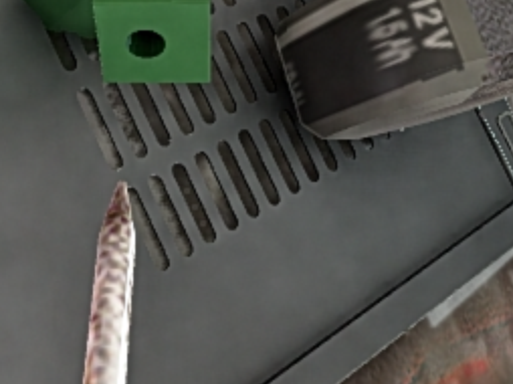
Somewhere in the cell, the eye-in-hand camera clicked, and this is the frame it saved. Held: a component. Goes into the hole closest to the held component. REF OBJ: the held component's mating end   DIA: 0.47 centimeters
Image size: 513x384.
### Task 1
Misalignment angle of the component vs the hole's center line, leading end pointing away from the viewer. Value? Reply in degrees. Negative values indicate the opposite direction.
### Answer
7

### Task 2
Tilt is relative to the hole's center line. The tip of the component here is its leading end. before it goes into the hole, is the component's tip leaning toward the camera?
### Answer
no

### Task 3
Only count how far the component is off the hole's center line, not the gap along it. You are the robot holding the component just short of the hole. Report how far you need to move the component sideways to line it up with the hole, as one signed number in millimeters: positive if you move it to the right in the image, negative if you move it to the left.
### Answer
+1.9 mm

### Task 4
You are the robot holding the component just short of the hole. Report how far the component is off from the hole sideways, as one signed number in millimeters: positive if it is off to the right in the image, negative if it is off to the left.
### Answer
-1.9 mm
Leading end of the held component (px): (122, 183)
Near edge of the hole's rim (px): (146, 29)
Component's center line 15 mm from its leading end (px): (113, 273)
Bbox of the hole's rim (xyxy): [125, 30, 165, 57]
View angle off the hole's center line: 46°
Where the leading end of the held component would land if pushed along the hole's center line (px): (133, 45)
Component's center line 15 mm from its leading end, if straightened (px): (113, 281)
